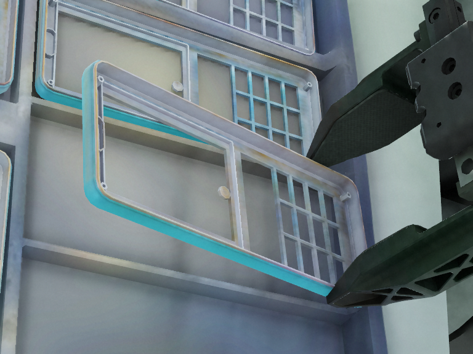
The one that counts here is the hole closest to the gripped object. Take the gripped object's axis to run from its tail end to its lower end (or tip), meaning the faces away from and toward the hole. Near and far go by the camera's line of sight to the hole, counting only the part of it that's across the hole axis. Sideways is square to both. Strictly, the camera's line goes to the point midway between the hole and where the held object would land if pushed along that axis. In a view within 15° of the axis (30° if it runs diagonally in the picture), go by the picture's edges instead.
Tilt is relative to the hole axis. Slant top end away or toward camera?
toward
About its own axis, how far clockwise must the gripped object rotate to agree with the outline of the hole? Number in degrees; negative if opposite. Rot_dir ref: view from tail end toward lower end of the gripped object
1
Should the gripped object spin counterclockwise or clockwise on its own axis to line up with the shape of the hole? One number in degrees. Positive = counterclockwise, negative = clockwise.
-1
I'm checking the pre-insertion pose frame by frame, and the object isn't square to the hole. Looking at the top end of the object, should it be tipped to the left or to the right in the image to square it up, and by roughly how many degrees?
To the left, about 9°
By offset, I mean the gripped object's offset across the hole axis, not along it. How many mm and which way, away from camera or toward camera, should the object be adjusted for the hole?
18.1 mm away from the camera.
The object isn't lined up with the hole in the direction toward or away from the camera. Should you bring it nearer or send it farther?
Farther
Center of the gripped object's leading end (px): (227, 196)
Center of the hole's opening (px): (197, 208)
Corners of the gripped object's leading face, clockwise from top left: (79, 66), (342, 189), (361, 312), (81, 204)
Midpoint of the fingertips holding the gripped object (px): (318, 234)
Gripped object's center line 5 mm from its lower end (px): (237, 189)
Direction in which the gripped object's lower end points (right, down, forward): [-0.68, 0.45, 0.58]
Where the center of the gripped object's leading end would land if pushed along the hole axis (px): (181, 242)
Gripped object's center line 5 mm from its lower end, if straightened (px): (234, 189)
